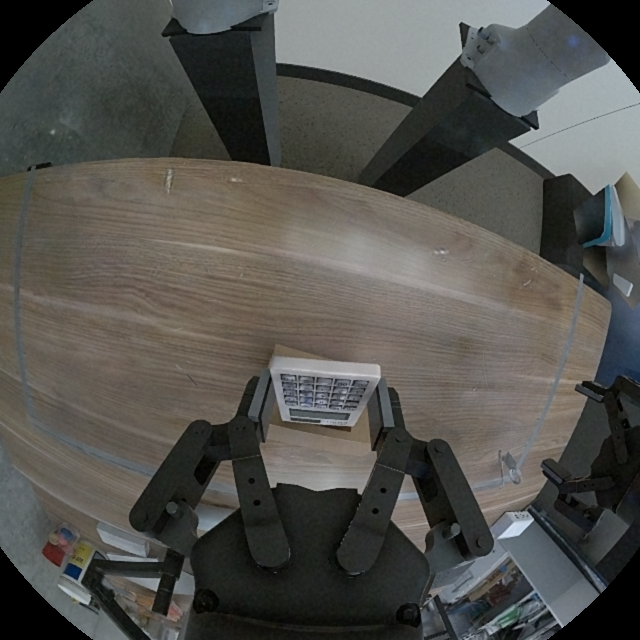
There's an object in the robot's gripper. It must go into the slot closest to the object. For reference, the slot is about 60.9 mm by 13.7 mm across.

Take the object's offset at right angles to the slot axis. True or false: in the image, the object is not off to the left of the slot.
False
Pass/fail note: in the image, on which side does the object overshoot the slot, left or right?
Left
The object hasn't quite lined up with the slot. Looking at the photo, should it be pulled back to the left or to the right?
It should be pulled back to the right.
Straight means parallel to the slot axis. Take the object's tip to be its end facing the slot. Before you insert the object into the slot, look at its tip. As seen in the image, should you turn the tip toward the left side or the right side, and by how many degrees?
The left side, 15.6 degrees
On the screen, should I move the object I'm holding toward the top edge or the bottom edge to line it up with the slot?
top
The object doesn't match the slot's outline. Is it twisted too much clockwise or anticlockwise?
anticlockwise
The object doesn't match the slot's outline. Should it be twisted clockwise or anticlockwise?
clockwise
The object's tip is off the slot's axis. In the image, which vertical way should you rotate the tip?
Down
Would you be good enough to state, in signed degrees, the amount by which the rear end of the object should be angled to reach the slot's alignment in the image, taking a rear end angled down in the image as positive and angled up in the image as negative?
-7.3°
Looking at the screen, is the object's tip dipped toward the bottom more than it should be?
No
